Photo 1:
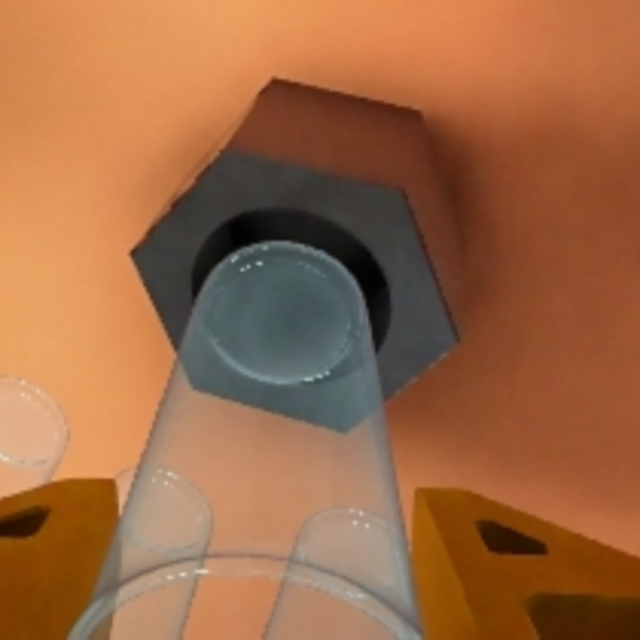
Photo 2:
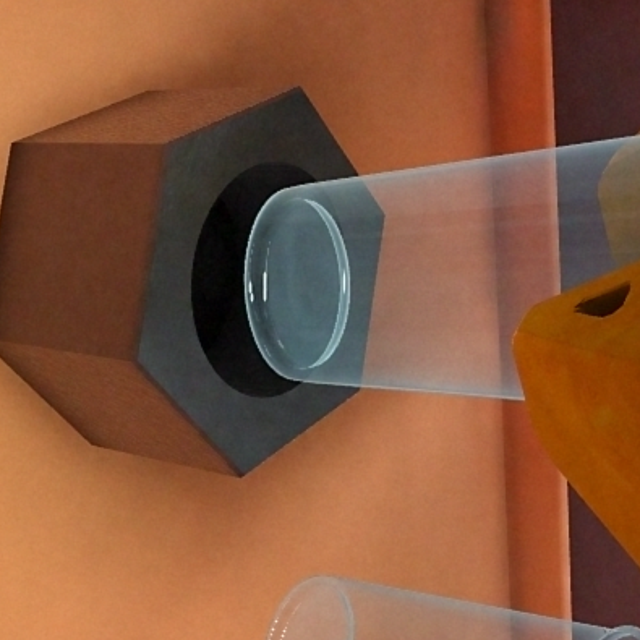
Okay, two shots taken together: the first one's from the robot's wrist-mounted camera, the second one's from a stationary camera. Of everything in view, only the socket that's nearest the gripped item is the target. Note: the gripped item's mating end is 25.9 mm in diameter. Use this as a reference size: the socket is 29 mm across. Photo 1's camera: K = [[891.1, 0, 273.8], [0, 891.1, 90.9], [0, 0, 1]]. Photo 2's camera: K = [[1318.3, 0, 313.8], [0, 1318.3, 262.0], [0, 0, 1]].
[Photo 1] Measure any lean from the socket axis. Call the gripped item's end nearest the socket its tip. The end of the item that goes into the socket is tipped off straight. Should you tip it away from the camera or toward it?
toward
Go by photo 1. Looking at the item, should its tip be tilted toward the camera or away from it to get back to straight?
toward
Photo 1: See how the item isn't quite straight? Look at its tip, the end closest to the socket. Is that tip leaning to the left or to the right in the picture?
Left
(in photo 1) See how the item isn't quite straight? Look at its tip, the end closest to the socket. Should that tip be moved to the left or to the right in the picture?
Right
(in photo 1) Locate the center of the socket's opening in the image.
[288, 299]
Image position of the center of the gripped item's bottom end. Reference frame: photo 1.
[281, 315]
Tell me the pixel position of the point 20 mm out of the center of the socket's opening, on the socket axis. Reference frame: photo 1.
[253, 391]
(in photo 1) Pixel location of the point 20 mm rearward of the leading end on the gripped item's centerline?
[273, 415]
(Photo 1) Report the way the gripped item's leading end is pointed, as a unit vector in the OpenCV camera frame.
[0.06, -0.35, 0.93]
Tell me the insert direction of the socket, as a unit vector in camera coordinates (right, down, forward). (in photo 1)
[0.23, -0.35, 0.91]
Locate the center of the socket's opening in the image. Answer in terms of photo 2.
[274, 279]
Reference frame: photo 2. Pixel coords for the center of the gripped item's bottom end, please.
[297, 283]
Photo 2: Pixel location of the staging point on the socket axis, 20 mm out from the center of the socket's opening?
[407, 292]
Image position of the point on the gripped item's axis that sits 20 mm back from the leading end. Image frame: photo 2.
[448, 278]
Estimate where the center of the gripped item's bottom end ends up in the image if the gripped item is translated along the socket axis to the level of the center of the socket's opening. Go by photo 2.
[273, 281]
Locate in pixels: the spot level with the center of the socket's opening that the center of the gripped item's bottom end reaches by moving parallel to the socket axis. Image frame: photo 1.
[287, 299]
